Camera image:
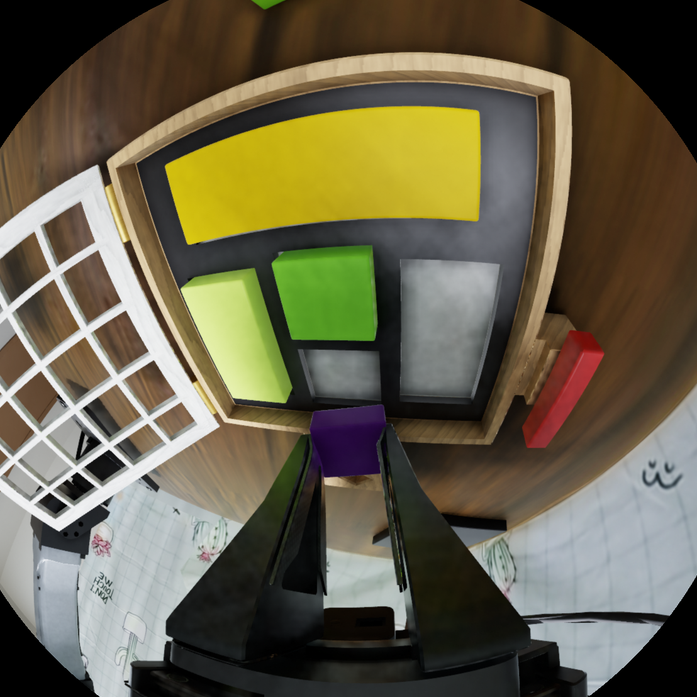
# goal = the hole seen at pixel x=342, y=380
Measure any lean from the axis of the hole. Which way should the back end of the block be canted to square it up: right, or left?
It should be canted left.
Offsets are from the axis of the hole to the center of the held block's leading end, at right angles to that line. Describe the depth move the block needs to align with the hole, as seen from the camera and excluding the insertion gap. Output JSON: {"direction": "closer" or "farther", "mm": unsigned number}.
{"direction": "closer", "mm": 17.7}
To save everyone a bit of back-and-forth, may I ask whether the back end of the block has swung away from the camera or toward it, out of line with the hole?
Toward
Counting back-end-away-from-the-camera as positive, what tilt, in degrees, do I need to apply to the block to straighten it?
16.6 degrees
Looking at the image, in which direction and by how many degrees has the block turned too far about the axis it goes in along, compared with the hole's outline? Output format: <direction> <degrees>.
counterclockwise 3.6
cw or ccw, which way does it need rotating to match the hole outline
cw
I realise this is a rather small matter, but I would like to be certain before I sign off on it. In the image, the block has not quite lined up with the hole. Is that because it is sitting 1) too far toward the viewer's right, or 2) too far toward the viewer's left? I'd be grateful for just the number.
1
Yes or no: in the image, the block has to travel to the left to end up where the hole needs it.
Yes
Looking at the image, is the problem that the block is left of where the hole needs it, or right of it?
It's right of it.
